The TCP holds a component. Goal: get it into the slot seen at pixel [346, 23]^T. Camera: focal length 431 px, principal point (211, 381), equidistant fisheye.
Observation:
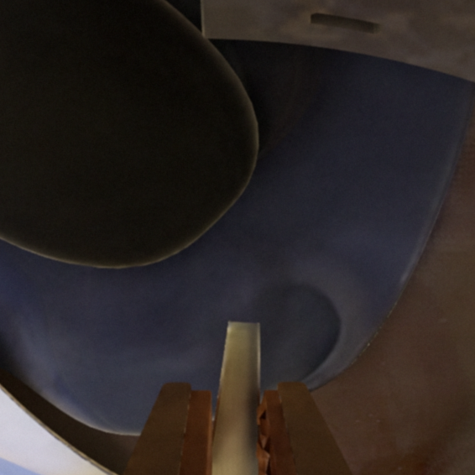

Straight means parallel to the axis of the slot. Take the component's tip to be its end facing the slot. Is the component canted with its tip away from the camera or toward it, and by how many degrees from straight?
Tip away from the camera, 9.4°
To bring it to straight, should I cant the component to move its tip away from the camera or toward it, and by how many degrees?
Tip toward the camera, 9.4°
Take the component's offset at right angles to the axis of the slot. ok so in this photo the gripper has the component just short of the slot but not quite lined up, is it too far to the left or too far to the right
too far to the left
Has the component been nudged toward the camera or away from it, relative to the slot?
Away from it
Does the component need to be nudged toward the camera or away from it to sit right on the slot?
Toward it
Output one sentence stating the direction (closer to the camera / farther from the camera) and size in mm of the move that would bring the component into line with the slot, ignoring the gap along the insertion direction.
Move it 11 mm closer to the camera.
